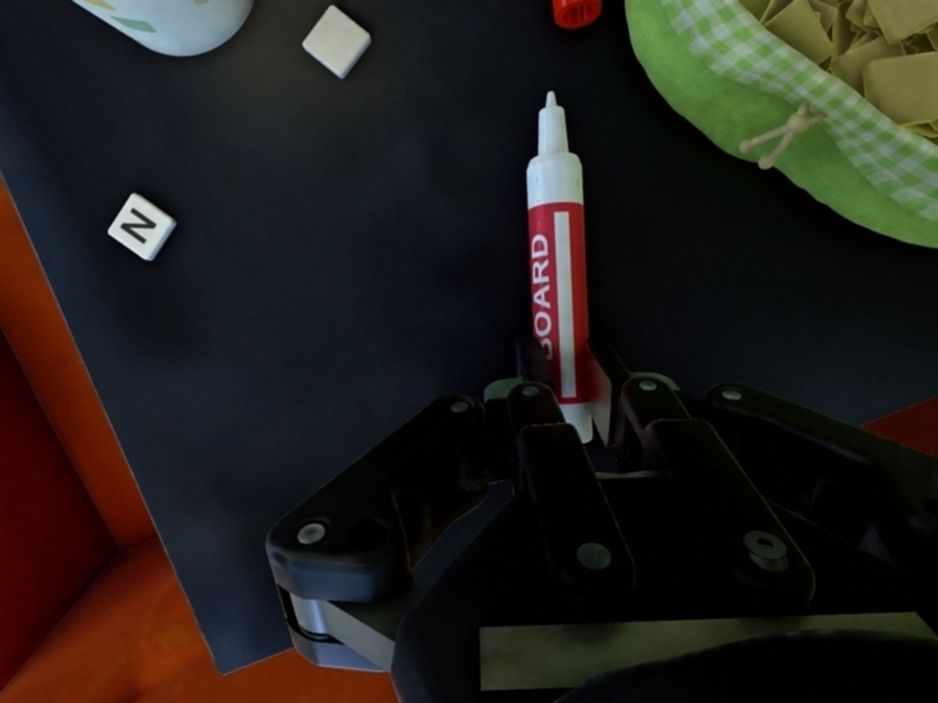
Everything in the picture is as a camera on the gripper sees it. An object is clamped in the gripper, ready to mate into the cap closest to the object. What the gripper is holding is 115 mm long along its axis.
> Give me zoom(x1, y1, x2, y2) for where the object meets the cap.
zoom(400, 0, 660, 260)
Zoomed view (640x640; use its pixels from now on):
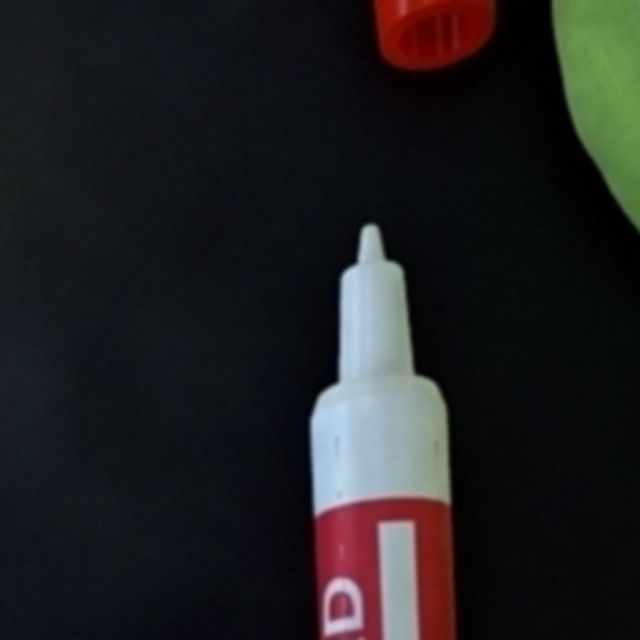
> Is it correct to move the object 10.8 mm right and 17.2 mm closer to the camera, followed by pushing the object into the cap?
Not yet. That move goes the wrong way. Move the object 10.8 mm right and 17.2 mm farther from the camera. Then push it straight in.
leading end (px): [370, 227]
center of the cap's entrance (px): [436, 37]
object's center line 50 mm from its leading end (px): [385, 604]
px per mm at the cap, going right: 7.3
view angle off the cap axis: 61°
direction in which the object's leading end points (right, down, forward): [-0.05, -1.00, -0.03]
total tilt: 2°
